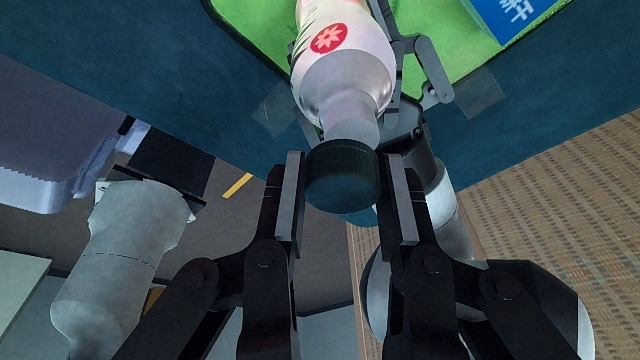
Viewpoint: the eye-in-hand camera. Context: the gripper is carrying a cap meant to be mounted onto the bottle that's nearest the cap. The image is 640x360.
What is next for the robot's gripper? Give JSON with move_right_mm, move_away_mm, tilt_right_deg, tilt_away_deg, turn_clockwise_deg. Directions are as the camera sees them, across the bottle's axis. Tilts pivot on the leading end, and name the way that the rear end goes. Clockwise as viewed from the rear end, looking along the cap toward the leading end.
{"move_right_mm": 6.1, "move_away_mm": 1.7, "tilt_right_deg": 4, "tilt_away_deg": -3, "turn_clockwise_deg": 0}
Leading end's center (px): (341, 163)
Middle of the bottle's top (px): (352, 141)
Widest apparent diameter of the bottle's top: 56 px
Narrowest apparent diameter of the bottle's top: 42 px
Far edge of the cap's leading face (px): (344, 184)
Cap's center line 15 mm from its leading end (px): (341, 192)
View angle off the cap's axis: 50.5°
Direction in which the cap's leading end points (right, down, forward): [0.03, -0.81, 0.58]
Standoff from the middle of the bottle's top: 15 mm
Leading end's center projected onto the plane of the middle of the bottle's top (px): (338, 140)
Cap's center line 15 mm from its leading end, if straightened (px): (344, 190)
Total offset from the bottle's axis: 6 mm
